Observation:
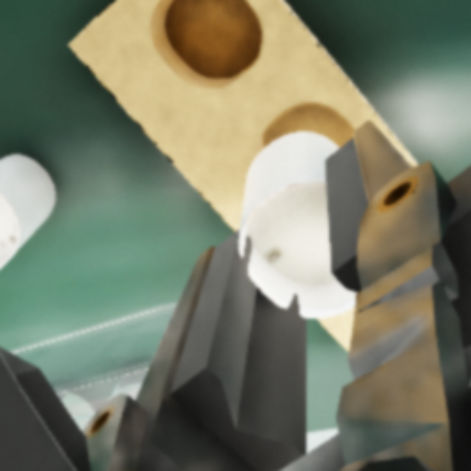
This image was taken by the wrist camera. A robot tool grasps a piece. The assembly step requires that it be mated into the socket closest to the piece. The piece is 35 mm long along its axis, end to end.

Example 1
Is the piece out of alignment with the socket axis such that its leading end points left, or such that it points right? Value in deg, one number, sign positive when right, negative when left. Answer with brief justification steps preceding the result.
Leading end at (307, 190)
30 mm back along its center line: (315, 242)
If it were straight, that would be at (309, 232)
The difference has a component of 6.0 px right
At about 4.97 px/mm, that's 6.0 / 4.97 = 1.2 mm
Its back end leans asin(1.2 / 30) = 2° that way, so its leading end points left
Answer: -2
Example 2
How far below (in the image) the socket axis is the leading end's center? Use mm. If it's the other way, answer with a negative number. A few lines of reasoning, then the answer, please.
Leading end at (307, 190), socket at (313, 158)
Gap along the axis ≈ 30.5 mm
Pushed straight in, it lands at (306, 159)
Its miss has a component of 1.7 px down in the image
Scale that way ≈ 3.42 px/mm
Offset = 1.7 / 3.42 = 0.5 mm
Answer: 0.5
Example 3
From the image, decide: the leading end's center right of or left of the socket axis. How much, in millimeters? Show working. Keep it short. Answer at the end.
Leading end at (307, 190), socket at (313, 158)
Gap along the axis ≈ 30.5 mm
Pushed straight in, it lands at (306, 159)
Its miss has a component of 7.8 px left
Scale that way ≈ 3.53 px/mm
Offset = 7.8 / 3.53 = 2.2 mm
Answer: Left, 2.2 mm
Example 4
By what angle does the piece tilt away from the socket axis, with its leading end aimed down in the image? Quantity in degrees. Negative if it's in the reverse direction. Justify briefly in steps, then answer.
Leading end at (307, 190)
30 mm back along its center line: (315, 242)
If it were straight, that would be at (309, 232)
The difference has a component of 11.1 px down in the image
At about 4.67 px/mm, that's 11.1 / 4.67 = 2.4 mm
Its back end leans asin(2.4 / 30) = 5° that way, so its leading end points up in the image
Answer: -5
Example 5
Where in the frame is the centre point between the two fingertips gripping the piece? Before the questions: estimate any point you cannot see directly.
(315, 233)
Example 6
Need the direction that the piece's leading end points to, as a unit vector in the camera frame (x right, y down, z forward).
[-0.11, -0.41, 0.90]
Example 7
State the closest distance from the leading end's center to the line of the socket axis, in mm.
2.3 mm
